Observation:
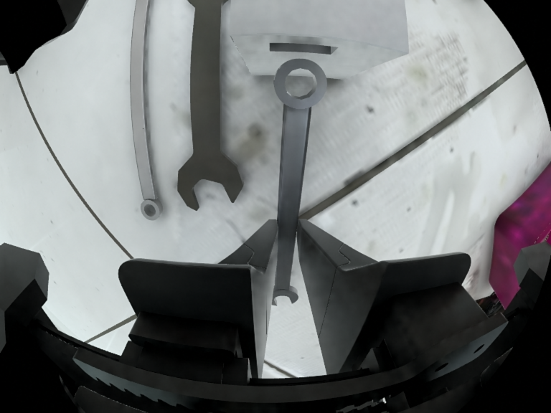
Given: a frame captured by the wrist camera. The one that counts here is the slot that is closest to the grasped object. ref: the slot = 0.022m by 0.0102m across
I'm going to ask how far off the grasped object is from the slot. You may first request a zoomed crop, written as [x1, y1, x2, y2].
[190, 0, 480, 290]
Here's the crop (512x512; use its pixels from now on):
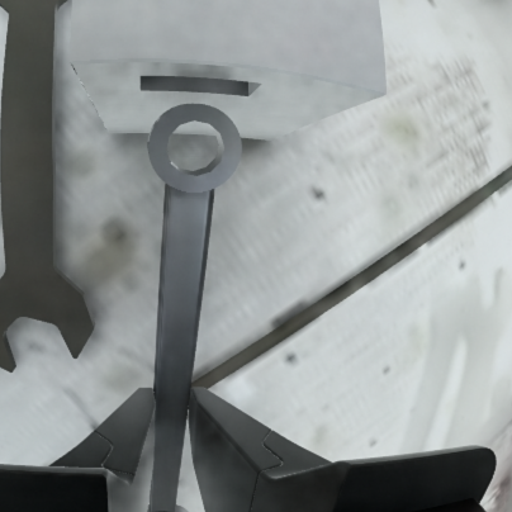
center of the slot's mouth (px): (198, 85)
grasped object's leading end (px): (196, 103)
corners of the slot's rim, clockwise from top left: (139, 75), (262, 83), (248, 96), (140, 90)
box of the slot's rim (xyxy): [139, 75, 262, 96]
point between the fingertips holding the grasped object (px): (166, 405)
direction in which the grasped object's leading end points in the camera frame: [0.03, -0.79, -0.61]
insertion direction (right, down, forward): [0.00, -0.92, -0.39]
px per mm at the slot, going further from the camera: 1.5
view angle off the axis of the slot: 73°
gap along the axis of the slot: 3.9 mm
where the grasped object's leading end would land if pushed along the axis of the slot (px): (196, 84)
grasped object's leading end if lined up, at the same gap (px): (198, 103)
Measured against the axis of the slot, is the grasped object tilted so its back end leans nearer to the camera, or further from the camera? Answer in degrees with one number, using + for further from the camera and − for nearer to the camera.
+14
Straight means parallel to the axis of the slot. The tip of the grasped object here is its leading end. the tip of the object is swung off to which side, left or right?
right
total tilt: 15°
